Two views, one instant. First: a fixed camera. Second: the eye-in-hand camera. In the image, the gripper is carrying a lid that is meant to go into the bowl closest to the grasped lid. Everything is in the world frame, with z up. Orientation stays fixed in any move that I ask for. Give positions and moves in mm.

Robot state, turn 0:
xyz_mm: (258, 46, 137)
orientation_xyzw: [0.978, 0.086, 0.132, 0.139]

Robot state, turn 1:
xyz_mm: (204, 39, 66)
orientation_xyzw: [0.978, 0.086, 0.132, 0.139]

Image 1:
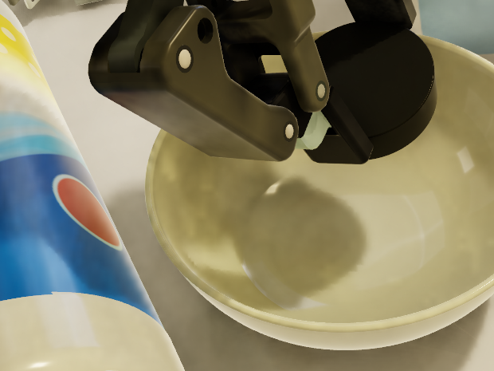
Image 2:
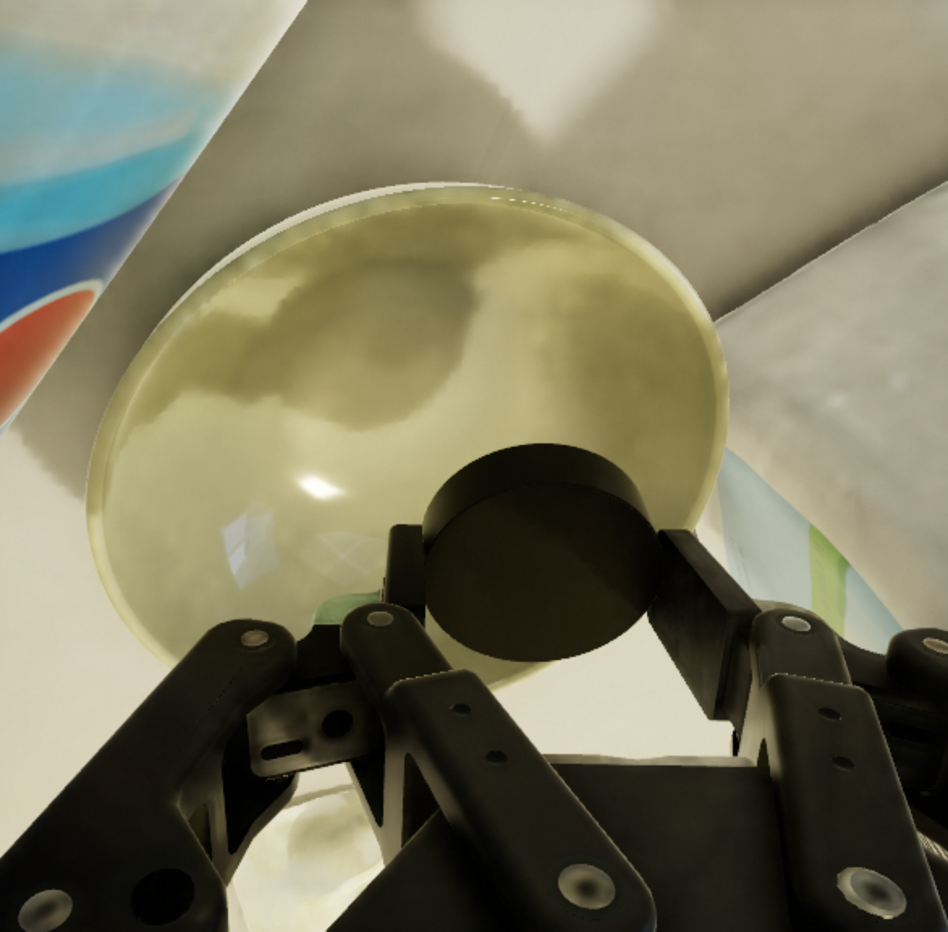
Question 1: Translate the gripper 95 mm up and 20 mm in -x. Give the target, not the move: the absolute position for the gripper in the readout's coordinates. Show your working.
Now at (204, 39, 66)
Move by (-20, 0, 95)
x: 204 - 20 = 184
y: 39 + 0 = 39
z: 66 + 95 = 161
Final answer: (184, 39, 161)
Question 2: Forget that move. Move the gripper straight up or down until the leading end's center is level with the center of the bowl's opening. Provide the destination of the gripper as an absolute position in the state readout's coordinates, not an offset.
(204, 39, 57)
